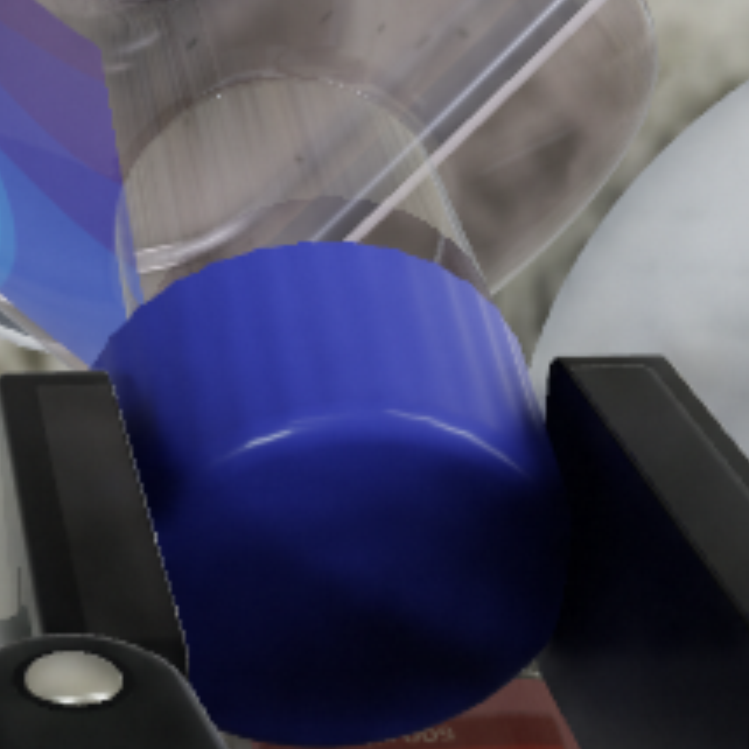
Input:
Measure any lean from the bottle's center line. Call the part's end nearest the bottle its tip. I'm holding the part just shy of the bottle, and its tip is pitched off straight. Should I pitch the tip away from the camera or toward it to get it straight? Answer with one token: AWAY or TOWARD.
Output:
AWAY

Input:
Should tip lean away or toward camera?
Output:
away

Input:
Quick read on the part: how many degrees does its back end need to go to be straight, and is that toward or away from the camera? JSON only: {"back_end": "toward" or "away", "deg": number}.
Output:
{"back_end": "toward", "deg": 12}

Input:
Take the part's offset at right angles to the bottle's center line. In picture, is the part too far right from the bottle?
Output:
No

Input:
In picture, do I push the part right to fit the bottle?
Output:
Yes
